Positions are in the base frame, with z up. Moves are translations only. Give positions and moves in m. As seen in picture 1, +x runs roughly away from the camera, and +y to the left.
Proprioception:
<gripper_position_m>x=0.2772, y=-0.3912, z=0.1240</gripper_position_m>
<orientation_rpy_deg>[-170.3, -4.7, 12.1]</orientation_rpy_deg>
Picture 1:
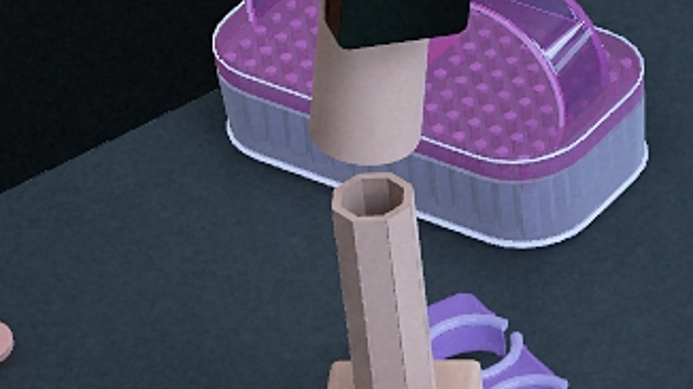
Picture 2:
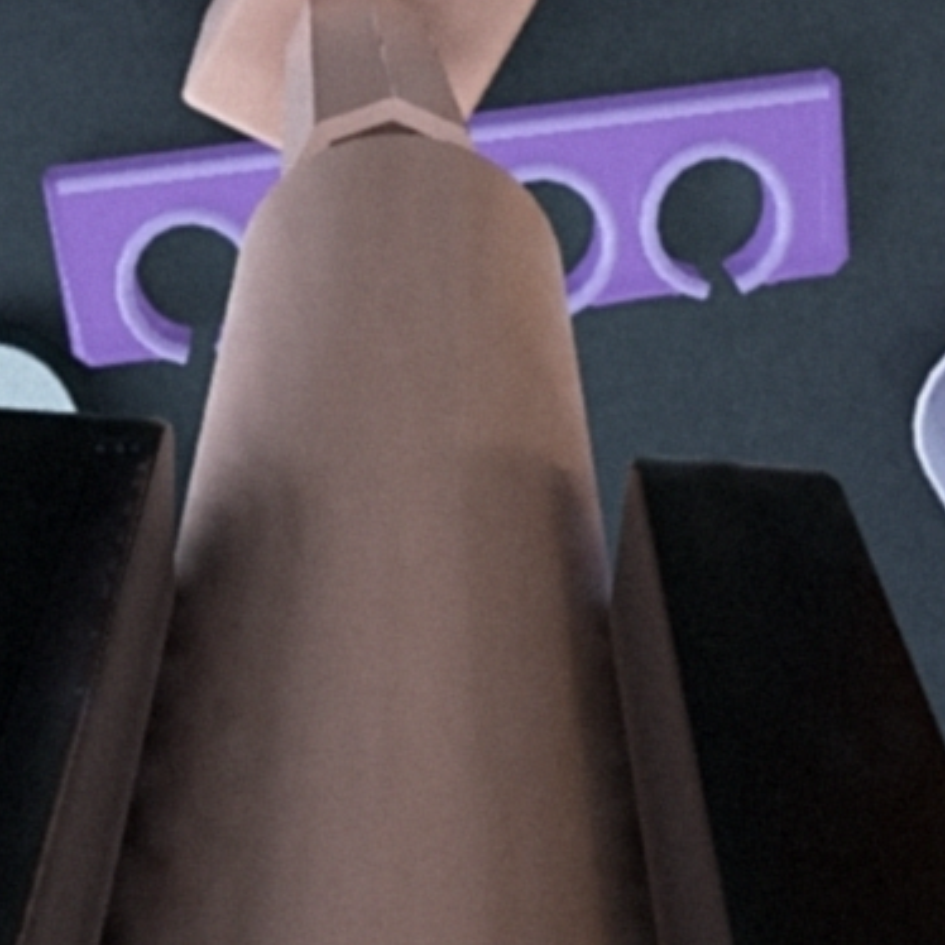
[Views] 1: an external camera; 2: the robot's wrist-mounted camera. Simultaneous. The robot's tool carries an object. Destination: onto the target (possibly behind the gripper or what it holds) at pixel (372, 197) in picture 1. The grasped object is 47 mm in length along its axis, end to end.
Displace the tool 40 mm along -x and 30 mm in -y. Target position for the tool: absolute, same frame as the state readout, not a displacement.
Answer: x=0.2372, y=-0.4212, z=0.1240
